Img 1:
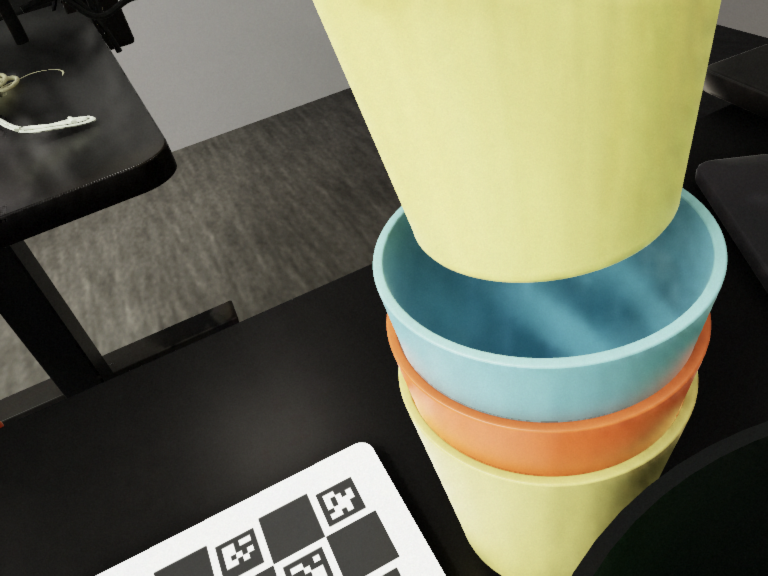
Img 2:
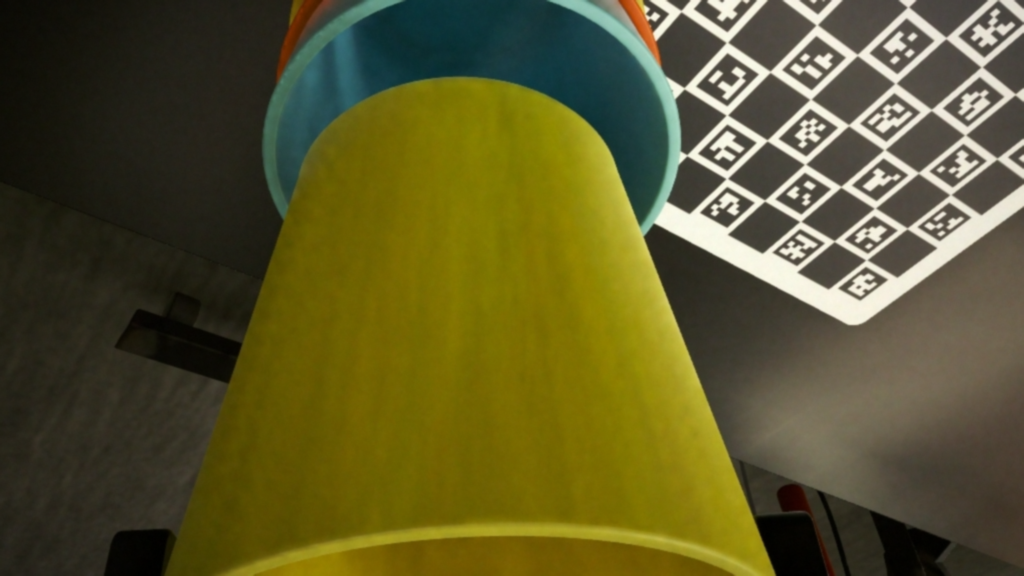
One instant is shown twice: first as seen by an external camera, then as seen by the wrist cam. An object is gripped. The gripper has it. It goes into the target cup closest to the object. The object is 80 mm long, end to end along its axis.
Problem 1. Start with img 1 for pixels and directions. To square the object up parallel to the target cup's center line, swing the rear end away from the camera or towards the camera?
towards

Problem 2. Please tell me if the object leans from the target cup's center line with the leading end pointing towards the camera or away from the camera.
towards

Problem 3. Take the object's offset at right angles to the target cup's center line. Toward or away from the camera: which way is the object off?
Away from the camera

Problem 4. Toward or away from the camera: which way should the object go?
Toward the camera

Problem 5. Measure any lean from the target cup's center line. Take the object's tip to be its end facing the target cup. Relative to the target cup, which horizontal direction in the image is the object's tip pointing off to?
Right

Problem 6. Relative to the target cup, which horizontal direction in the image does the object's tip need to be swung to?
Left

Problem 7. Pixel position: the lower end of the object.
[538, 207]

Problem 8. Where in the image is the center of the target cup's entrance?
[537, 239]

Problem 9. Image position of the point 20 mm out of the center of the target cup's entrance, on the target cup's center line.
[536, 163]

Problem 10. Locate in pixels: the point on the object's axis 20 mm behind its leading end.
[529, 126]

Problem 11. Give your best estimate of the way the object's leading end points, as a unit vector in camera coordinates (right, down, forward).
[0.25, 0.77, 0.59]

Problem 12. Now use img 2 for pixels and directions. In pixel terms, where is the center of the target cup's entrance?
[475, 172]

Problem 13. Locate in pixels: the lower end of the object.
[460, 199]

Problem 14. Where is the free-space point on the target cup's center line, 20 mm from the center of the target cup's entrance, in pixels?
[480, 245]

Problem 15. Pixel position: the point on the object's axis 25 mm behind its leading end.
[463, 307]

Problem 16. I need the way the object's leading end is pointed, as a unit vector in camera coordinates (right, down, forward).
[-0.06, -0.78, 0.62]

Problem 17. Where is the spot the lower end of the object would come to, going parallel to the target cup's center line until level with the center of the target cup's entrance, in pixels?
[459, 176]

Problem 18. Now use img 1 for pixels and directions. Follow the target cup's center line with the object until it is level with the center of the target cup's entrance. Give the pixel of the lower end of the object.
[539, 231]

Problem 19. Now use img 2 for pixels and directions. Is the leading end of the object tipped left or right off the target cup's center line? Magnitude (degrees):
1 degree right
